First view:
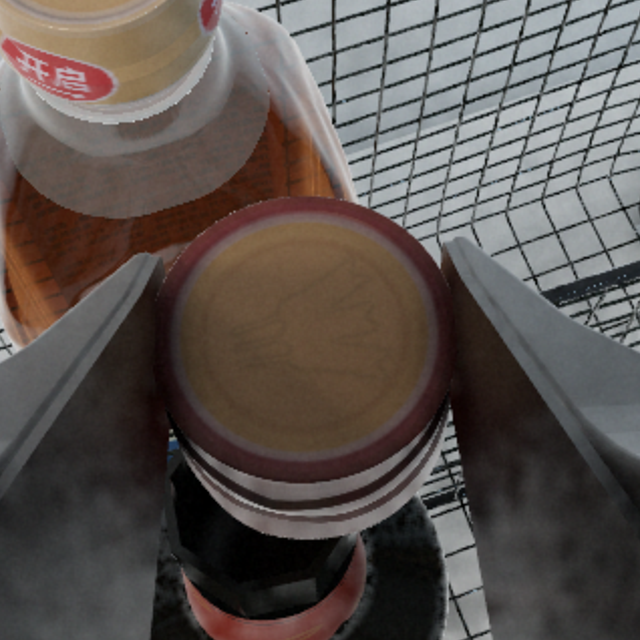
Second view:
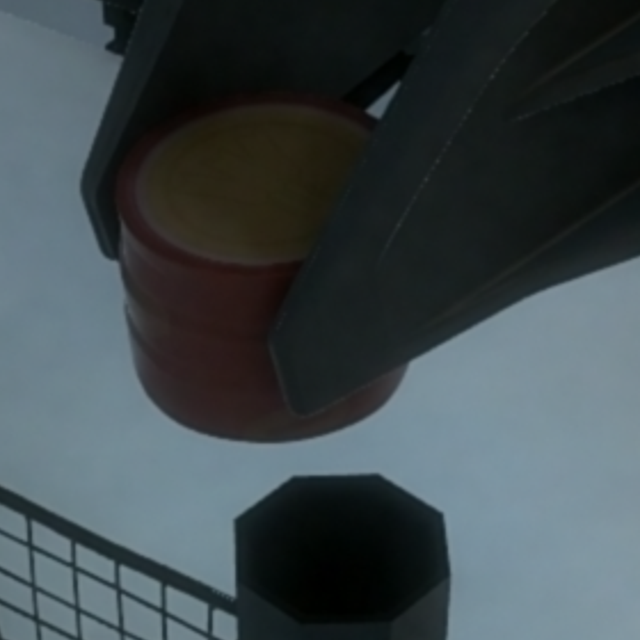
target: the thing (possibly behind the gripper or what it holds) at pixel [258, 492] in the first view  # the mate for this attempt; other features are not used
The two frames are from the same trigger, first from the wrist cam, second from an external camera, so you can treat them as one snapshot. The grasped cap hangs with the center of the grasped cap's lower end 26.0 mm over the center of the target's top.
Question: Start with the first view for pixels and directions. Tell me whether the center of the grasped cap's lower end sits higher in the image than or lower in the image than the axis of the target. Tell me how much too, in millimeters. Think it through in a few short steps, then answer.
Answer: Leading end at (313, 409), target at (258, 492)
Gap along the axis ≈ 26.0 mm
Pushed straight on, it lands at (317, 464)
Its miss has a component of 29.1 px toward the top of the picture
Scale that way ≈ 7.32 px/mm
Offset = 29.1 / 7.32 = 4.0 mm
Final answer: 4.0 mm higher
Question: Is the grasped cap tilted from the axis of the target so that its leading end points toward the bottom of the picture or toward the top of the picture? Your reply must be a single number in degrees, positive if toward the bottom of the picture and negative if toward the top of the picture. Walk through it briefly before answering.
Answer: Leading end at (313, 409)
20 mm back along its center line: (305, 347)
If it were straight, that would be at (308, 354)
The difference has a component of 7.1 px toward the top of the picture
At about 9.09 px/mm, that's 7.1 / 9.09 = 0.8 mm
Its top leans asin(0.8 / 20) = 2° that way, so its leading end points toward the bottom of the picture
Final answer: 2
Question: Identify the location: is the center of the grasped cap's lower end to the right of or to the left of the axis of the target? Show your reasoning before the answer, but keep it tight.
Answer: Leading end at (313, 409), target at (258, 492)
Gap along the axis ≈ 26.0 mm
Pushed straight on, it lands at (317, 464)
Its miss has a component of 58.5 px right
Scale that way ≈ 7.47 px/mm
Offset = 58.5 / 7.47 = 7.8 mm
Final answer: Right
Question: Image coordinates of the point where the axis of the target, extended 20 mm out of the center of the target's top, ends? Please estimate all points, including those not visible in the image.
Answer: (248, 454)
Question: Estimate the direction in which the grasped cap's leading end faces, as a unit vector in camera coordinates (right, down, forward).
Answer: [-0.01, 0.42, 0.91]
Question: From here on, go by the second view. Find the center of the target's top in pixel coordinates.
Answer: (340, 546)
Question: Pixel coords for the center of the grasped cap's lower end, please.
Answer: (272, 355)
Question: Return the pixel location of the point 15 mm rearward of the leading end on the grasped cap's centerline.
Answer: (268, 251)
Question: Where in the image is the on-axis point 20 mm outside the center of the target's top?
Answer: (342, 420)
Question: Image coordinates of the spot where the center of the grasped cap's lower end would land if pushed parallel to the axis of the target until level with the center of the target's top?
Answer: (275, 522)
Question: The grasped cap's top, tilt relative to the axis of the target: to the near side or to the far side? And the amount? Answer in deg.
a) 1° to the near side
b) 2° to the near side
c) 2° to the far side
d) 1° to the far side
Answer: b
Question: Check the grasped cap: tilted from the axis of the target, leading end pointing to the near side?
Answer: No
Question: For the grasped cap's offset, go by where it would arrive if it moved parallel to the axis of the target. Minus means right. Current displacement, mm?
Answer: 7.7 mm
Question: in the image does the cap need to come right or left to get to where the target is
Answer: right
